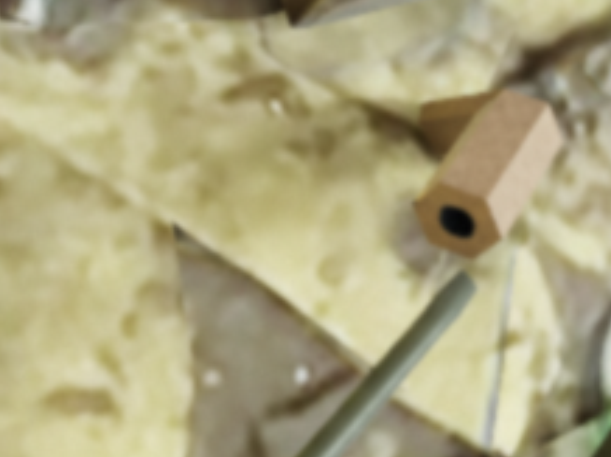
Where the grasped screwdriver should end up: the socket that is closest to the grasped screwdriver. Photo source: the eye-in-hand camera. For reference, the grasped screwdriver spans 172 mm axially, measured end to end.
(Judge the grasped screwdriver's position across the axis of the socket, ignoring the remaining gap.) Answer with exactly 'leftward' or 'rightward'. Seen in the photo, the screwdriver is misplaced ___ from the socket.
rightward

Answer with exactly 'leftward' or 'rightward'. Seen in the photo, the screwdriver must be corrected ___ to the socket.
leftward

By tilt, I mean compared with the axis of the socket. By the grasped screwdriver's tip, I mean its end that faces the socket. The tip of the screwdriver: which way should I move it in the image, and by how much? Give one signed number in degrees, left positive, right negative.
6°

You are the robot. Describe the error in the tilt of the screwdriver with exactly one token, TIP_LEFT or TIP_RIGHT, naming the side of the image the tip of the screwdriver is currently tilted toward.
TIP_RIGHT
